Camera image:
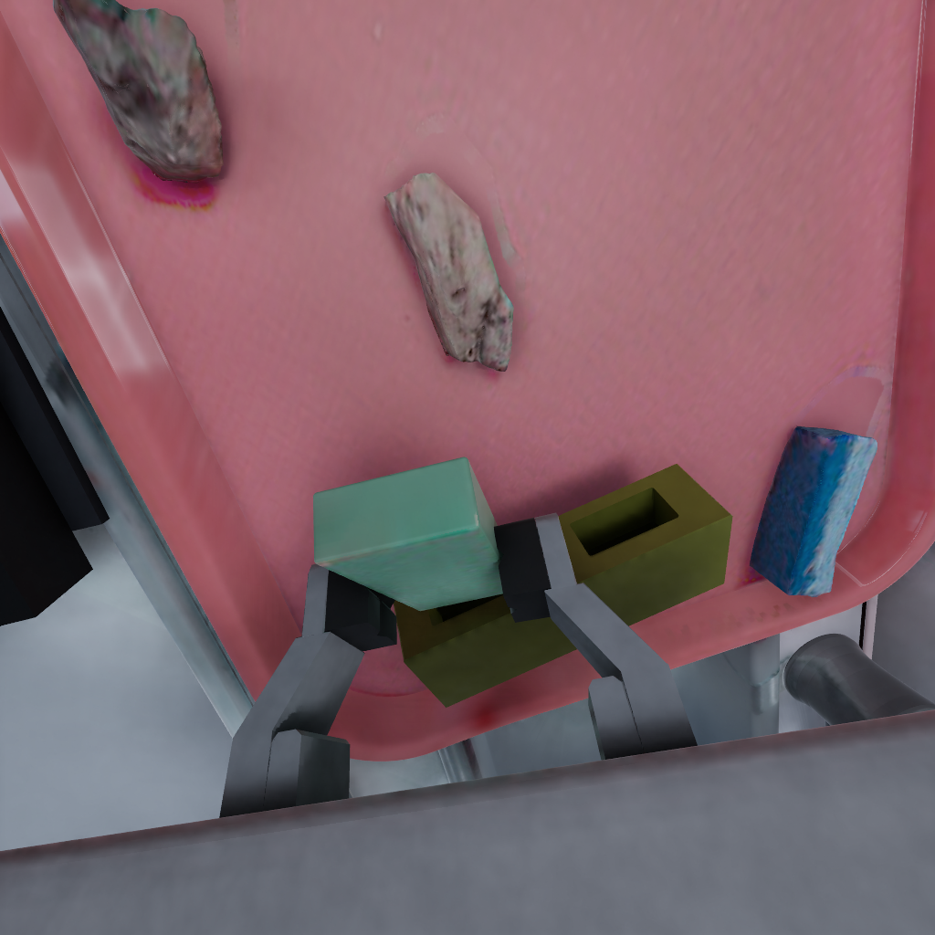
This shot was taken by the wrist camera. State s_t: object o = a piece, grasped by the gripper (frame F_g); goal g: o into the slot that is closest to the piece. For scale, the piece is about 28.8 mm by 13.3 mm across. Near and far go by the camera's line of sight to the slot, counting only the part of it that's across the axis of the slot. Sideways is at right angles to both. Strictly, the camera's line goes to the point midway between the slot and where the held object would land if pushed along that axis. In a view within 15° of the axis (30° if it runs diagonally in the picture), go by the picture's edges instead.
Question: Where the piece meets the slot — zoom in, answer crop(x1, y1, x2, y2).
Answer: crop(200, 310, 680, 790)
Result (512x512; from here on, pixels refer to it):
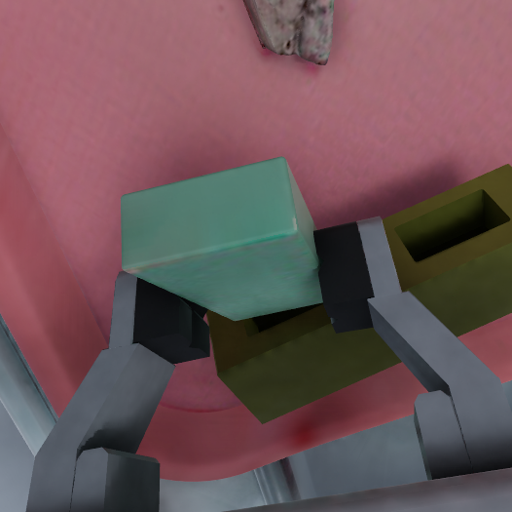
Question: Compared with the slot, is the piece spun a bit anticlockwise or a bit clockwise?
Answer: clockwise
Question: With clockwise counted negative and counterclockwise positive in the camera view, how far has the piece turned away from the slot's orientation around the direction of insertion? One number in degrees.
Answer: -12°
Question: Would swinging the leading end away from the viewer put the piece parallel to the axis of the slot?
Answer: no
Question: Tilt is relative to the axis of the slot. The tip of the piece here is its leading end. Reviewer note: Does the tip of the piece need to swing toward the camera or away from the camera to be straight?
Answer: The tip needs to swing 22° toward the camera.
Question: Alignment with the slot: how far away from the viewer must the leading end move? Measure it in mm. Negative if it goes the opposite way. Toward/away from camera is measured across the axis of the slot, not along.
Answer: 3.3
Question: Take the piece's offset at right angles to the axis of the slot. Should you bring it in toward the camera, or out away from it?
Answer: Out away from it
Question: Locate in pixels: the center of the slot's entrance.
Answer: [289, 296]
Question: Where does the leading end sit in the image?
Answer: [281, 286]
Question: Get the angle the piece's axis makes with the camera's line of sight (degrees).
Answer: 16 deg
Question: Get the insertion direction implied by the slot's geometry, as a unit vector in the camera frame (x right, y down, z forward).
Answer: [0.30, 0.70, 0.65]
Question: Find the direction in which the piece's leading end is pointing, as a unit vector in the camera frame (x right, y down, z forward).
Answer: [0.19, 0.41, 0.89]
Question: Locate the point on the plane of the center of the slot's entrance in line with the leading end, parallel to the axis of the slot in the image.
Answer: [291, 305]
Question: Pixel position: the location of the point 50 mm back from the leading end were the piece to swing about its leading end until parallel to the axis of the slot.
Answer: [207, 155]
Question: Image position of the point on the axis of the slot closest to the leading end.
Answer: [278, 276]
